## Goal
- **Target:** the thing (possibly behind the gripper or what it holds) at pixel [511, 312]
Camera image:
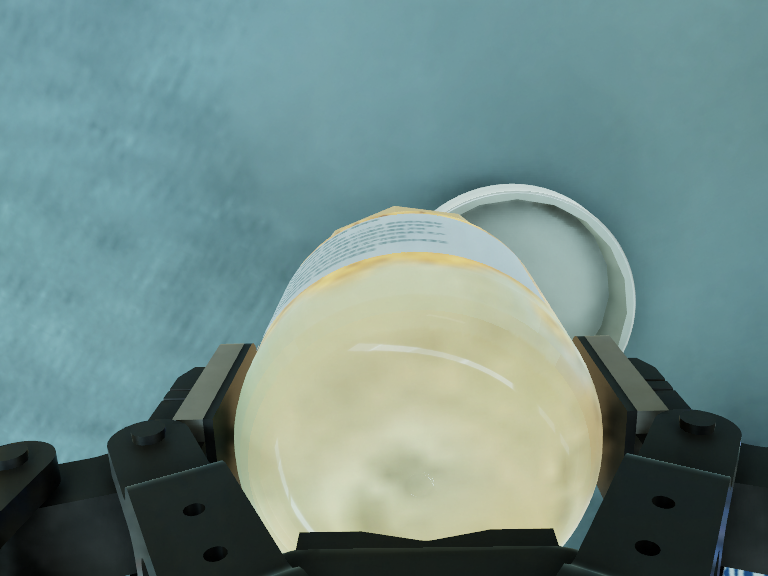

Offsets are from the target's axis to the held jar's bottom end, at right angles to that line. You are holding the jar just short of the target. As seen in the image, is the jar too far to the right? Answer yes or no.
No

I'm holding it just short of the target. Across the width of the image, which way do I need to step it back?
To the right.

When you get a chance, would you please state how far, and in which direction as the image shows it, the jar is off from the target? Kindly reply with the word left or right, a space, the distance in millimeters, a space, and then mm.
left 27.7 mm

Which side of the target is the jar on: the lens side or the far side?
the lens side

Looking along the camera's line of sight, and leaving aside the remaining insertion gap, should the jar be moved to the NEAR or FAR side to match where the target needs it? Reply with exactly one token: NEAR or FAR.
FAR
